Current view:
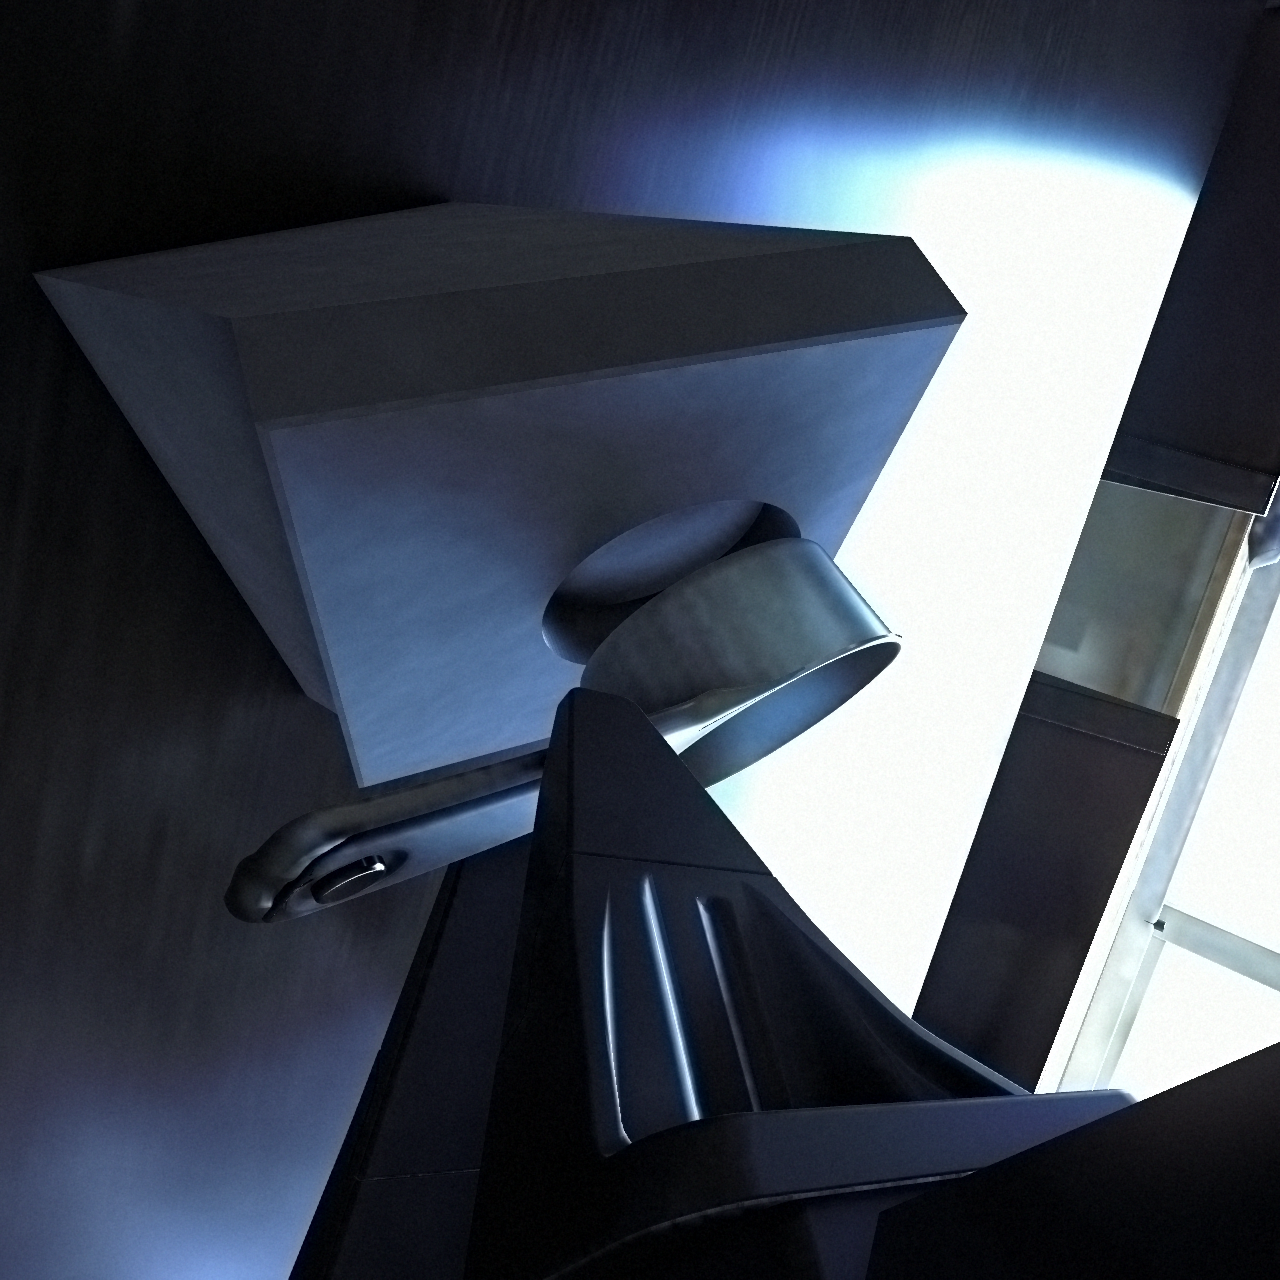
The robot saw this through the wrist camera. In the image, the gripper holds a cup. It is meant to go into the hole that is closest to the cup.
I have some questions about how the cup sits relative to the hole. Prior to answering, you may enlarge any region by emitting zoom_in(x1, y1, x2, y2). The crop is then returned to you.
zoom_in(470, 290, 1000, 820)
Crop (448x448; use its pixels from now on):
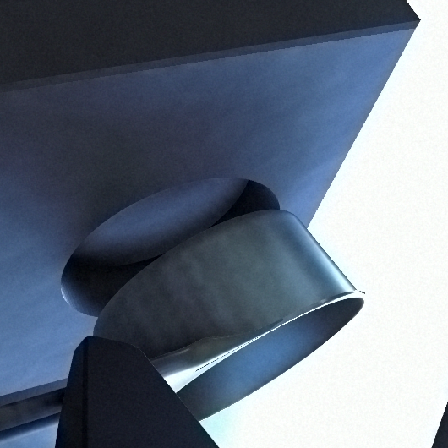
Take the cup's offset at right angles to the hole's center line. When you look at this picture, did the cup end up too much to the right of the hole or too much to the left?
right
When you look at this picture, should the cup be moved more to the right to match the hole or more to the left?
left
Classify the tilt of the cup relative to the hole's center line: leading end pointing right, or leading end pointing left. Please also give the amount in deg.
Left, 7.0°
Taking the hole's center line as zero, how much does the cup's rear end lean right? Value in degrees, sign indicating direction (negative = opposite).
7.0
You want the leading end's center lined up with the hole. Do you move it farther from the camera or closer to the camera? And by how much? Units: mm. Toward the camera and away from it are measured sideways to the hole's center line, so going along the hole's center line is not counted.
Farther, 7.6 mm
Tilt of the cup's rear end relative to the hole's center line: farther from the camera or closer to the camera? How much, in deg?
Farther, 8.4°
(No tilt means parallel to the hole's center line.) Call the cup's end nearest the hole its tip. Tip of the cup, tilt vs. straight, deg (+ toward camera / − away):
8.4°
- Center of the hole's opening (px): (172, 254)
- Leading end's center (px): (193, 278)
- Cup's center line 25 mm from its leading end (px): (250, 370)
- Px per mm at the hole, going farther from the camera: 1.9
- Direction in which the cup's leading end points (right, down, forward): [-0.48, -0.82, 0.31]
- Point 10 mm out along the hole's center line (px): (187, 288)
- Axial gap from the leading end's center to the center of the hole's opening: 12.1 mm
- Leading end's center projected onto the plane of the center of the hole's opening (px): (174, 237)
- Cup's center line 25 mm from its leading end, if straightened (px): (236, 372)
